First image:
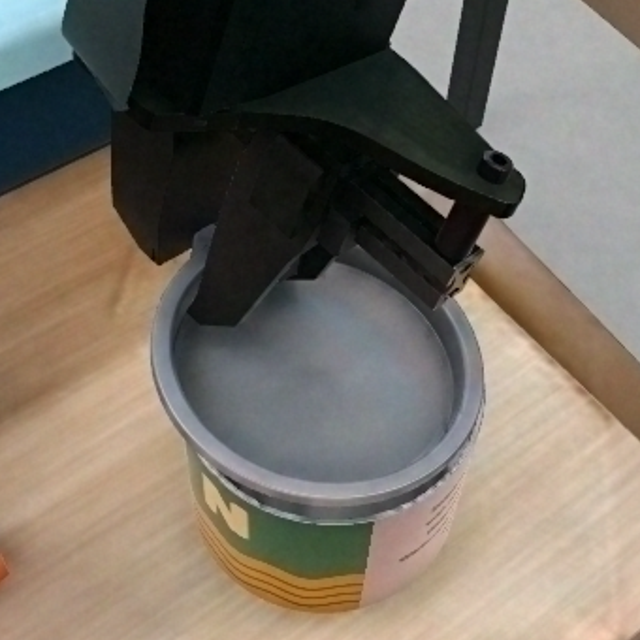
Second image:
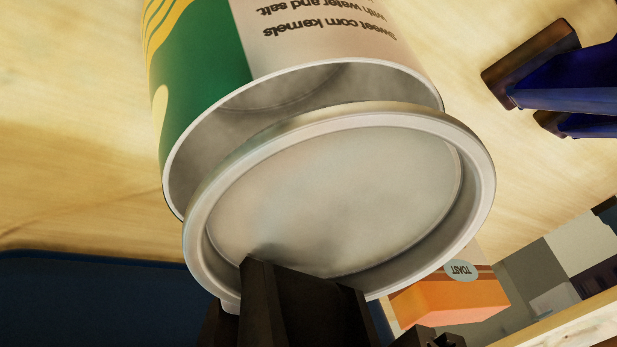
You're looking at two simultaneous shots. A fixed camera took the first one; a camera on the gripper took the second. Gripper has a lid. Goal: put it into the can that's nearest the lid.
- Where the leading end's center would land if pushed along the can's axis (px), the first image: (313, 393)
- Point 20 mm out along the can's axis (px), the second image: (337, 247)
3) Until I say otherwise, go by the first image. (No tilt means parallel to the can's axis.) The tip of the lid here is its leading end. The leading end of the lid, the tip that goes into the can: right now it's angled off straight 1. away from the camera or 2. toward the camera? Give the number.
2
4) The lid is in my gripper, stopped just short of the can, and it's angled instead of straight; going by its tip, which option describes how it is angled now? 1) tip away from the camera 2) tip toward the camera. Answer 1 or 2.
2
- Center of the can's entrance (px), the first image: (333, 382)
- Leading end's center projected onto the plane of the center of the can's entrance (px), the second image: (324, 175)
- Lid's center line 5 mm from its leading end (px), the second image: (340, 221)
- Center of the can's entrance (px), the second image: (310, 169)
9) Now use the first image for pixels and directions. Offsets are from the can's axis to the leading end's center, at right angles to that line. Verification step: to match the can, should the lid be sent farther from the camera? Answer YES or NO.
YES
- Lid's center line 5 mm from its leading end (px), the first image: (319, 359)
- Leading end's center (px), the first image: (314, 373)
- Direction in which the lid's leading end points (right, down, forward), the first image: [-0.26, 0.60, 0.76]
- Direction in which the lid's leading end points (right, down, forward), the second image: [-0.20, -0.72, 0.67]
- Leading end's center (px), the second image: (334, 203)
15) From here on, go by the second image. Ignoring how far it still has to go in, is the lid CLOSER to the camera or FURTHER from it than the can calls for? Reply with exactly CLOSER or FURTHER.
FURTHER
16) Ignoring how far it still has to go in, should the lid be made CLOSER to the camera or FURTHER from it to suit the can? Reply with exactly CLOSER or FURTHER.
CLOSER
